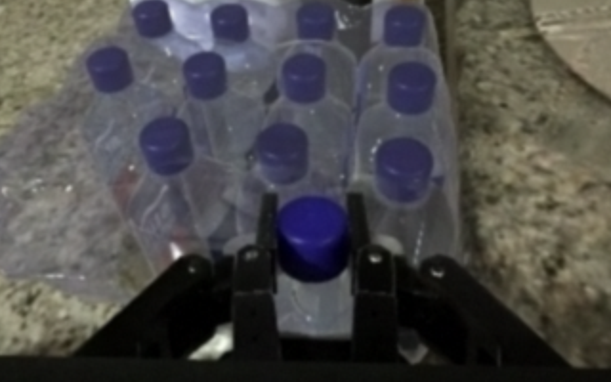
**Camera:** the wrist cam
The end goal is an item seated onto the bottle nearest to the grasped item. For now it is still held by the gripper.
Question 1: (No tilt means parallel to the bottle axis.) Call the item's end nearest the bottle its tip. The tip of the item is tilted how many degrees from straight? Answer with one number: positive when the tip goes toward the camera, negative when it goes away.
+15°
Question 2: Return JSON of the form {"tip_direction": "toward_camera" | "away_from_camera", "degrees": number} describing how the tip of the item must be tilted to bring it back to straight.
{"tip_direction": "away_from_camera", "degrees": 15}
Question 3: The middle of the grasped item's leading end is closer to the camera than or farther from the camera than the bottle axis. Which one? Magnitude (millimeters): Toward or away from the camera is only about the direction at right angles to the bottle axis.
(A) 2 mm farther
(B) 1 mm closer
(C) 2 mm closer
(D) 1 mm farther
A
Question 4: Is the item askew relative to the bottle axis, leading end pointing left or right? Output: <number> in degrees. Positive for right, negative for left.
0
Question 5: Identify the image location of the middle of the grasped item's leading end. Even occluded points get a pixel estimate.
(313, 255)
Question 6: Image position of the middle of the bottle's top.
(320, 270)
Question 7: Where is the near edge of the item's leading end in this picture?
(314, 284)
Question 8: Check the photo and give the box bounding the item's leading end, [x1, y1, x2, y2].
[277, 230, 350, 284]
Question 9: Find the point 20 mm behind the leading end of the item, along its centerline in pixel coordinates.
(311, 216)
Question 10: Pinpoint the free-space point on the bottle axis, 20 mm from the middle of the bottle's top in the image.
(319, 242)
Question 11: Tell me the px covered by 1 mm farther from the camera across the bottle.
2.3
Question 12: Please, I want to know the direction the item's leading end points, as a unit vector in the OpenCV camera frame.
[0.08, 0.90, 0.44]
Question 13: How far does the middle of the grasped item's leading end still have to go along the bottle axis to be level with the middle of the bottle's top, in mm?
8 mm
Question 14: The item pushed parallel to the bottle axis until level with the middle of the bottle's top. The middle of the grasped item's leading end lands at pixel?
(314, 266)
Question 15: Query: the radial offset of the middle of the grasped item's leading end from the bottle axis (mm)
3 mm
